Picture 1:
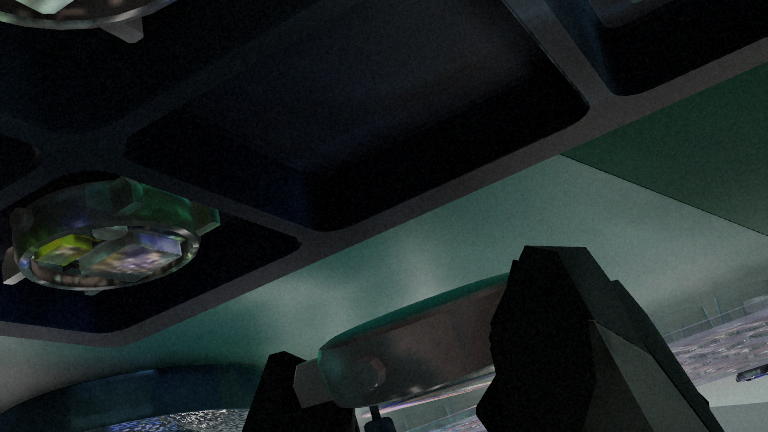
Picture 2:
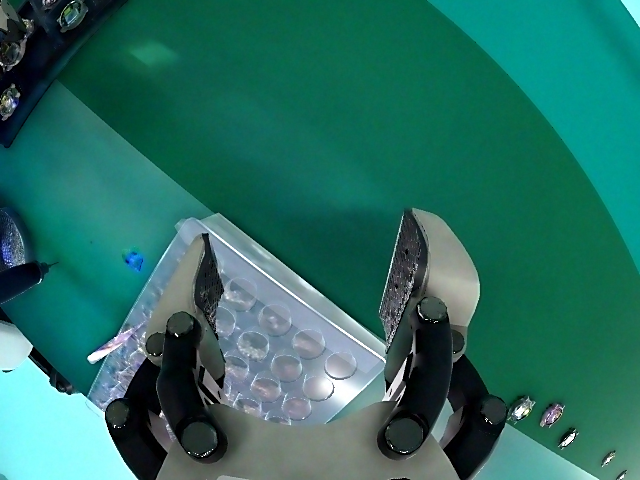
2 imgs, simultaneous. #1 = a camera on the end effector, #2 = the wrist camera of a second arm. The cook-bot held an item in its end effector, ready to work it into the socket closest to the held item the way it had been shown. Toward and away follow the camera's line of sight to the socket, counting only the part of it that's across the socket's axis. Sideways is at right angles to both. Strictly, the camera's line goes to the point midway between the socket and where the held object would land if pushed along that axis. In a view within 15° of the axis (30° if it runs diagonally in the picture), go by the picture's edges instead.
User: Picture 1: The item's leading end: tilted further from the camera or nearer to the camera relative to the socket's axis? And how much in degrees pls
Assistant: nearer, 19°

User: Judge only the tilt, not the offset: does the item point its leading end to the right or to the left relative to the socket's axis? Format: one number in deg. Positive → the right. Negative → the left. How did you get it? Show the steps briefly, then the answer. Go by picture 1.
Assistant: Leading end at (423, 305)
10 mm back along its center line: (445, 365)
If it were straight, that would be at (439, 367)
The difference has a component of 5.9 px to the right
At about 6.49 px/mm, that's 5.9 / 6.49 = 0.9 mm
Its tail end leans asin(0.9 / 10) = 5° that way, so its leading end points to the left
Final answer: -5
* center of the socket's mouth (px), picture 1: (376, 130)
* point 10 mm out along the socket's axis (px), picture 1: (390, 181)
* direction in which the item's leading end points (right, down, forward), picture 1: [-0.34, -0.94, 0.06]
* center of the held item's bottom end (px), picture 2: (14, 50)
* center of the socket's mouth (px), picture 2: (32, 56)
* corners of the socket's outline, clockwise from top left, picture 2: (41, 23), (56, 50), (25, 92), (12, 62)
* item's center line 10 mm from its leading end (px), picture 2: (9, 49)
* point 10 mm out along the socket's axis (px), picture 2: (27, 54)
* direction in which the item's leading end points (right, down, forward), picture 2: [-0.20, -0.45, 0.87]
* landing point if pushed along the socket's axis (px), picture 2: (32, 56)
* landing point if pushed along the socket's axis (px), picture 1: (376, 129)

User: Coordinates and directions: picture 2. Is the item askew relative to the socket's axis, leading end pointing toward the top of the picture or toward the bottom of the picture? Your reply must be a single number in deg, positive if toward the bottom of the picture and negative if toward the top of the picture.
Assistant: -10

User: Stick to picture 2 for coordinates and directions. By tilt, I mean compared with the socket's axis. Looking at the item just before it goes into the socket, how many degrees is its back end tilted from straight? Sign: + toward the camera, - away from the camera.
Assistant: +17°

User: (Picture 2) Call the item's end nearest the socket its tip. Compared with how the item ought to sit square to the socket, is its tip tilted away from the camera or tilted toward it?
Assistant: Away from the camera
